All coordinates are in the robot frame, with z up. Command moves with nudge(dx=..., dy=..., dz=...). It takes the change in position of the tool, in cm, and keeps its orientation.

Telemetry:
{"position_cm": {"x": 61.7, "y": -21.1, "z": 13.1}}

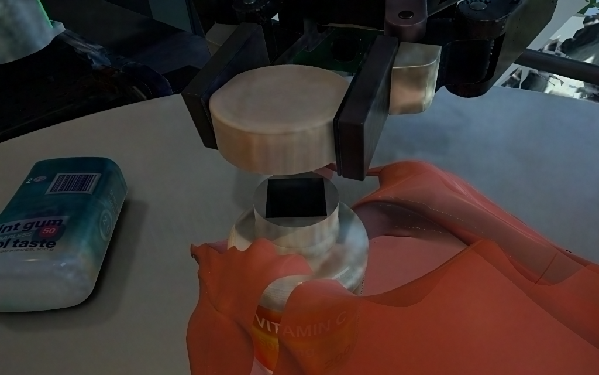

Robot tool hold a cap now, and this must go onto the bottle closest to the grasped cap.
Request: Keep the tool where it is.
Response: nudge(dx=0.0, dy=0.0, dz=0.0)
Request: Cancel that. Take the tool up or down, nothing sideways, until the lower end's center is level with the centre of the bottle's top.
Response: nudge(dx=0.0, dy=0.0, dz=-3.3)
